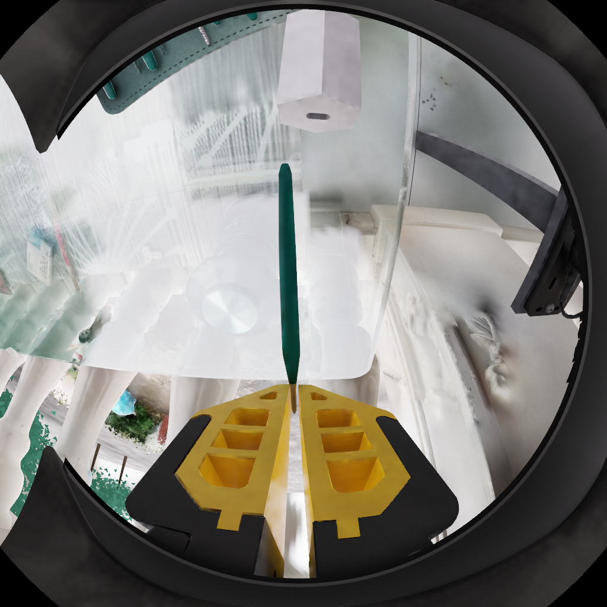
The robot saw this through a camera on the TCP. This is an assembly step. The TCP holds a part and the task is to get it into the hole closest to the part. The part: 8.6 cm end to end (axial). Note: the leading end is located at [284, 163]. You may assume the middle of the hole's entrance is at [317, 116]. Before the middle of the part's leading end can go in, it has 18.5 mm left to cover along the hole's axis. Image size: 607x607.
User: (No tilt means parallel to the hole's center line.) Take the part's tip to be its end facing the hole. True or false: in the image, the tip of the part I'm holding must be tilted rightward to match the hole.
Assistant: True
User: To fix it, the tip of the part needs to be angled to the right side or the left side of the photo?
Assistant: It needs to be angled to the right side.
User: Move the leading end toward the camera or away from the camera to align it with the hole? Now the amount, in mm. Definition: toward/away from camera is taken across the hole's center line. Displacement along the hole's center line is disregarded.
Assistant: away, 5 mm
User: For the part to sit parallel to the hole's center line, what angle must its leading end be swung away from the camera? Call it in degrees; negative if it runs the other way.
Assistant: 6
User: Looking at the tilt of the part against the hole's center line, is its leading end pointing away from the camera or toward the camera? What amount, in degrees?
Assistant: toward, 6 degrees
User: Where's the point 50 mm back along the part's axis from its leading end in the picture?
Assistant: [290, 328]
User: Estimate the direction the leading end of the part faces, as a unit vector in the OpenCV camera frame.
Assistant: [-0.03, -0.94, -0.33]
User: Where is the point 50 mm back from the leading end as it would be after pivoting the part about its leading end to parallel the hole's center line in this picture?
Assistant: [277, 335]
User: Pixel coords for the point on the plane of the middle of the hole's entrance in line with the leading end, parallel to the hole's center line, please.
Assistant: [288, 108]
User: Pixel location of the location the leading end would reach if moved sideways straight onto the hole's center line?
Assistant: [315, 169]
